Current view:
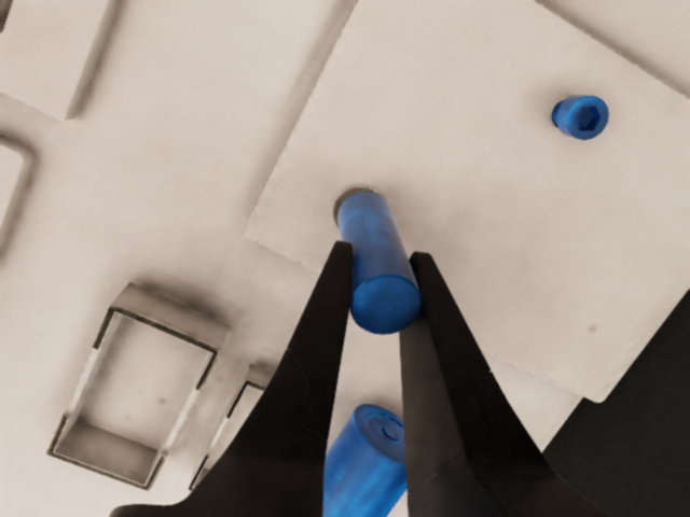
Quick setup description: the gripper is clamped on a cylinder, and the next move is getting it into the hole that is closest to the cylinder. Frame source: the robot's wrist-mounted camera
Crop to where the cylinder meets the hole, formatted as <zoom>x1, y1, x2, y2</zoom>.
<zoom>270, 130, 470, 330</zoom>
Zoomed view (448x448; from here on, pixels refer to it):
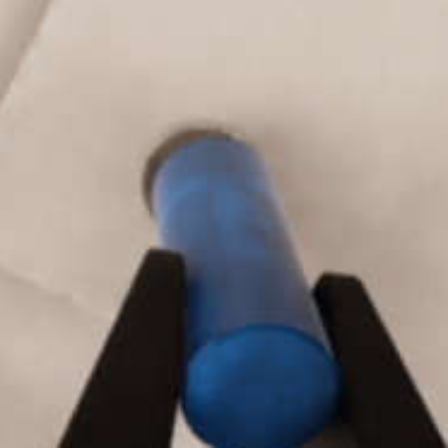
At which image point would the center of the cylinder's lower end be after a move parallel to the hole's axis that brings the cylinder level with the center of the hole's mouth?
[201, 157]
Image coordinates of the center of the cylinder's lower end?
[212, 190]
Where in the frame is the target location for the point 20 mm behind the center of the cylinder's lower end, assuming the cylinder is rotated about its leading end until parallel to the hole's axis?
[227, 233]
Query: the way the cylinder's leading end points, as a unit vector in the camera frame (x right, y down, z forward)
[-0.07, -0.48, 0.88]
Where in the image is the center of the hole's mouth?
[201, 185]
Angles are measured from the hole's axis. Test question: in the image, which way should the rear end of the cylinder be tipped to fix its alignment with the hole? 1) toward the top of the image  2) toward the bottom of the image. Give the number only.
1
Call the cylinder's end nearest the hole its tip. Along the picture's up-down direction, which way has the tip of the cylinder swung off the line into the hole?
Upward
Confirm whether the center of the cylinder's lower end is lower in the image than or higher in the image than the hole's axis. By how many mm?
4.2 mm higher
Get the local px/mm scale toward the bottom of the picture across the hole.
6.6
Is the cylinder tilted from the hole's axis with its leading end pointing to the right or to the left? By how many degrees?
1° left
